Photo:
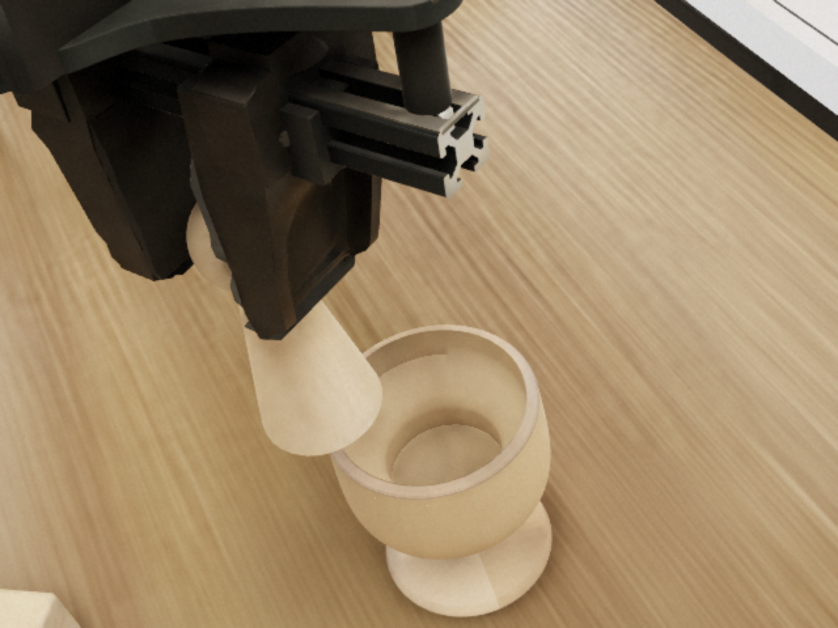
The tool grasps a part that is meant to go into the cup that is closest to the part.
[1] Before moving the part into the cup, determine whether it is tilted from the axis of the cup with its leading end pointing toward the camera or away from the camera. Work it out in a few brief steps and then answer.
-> If it were straight, the part would be seen about 41° from end-on
It's seen about 39° from end-on
Its top leans 41 - 39 = 2° toward the camera, so its leading end points away from the camera
Final answer: away

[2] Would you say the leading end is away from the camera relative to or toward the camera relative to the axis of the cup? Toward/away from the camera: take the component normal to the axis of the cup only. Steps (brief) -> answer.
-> Leading end at (322, 404), cup at (429, 405)
Gap along the axis ≈ 19.9 mm
Pushed straight in, it lands at (345, 461)
Its miss has a component of 25.2 px toward the camera
Scale that way ≈ 3.63 px/mm
Offset = 25.2 / 3.63 = 6.9 mm
Final answer: toward

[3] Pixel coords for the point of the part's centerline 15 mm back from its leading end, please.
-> (301, 358)

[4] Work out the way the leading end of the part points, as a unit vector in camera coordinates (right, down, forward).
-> [0.20, 0.63, 0.75]

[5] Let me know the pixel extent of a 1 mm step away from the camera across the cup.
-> 3.6

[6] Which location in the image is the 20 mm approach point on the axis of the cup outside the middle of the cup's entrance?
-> (411, 345)

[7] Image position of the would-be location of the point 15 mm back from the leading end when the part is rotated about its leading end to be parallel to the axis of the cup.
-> (302, 356)
